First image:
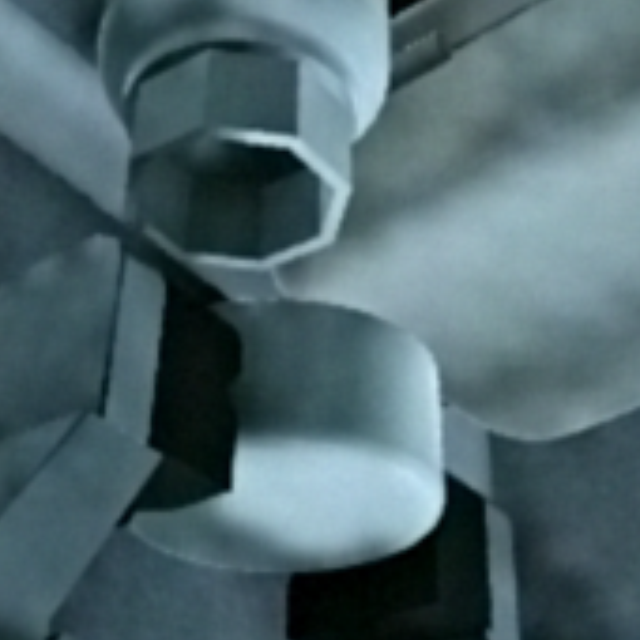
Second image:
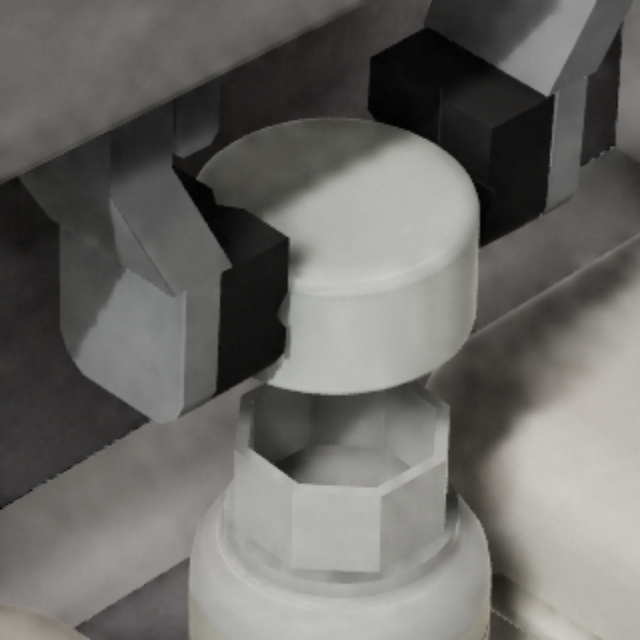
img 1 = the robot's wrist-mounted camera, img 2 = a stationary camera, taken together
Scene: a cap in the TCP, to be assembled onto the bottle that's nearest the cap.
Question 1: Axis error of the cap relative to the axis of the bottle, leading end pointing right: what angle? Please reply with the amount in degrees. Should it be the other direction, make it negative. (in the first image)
0
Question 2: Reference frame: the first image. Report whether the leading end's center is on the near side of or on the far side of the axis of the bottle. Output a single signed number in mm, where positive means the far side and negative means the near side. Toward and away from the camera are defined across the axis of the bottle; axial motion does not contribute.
1.7
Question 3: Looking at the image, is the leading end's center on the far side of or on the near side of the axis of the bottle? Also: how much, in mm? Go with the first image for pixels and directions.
Far side, 1.7 mm
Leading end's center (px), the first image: (279, 381)
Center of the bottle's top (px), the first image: (234, 202)
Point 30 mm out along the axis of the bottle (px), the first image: (218, 463)
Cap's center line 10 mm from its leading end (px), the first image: (277, 475)
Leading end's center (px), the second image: (333, 307)
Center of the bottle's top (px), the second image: (343, 427)
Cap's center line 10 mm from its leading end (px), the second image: (334, 229)
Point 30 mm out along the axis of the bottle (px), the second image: (347, 199)
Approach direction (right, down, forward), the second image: [-0.06, 0.77, 0.63]
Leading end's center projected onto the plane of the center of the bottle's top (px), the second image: (331, 458)
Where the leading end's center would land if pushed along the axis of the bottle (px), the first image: (284, 214)
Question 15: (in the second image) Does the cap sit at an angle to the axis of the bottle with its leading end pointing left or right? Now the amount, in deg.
0°
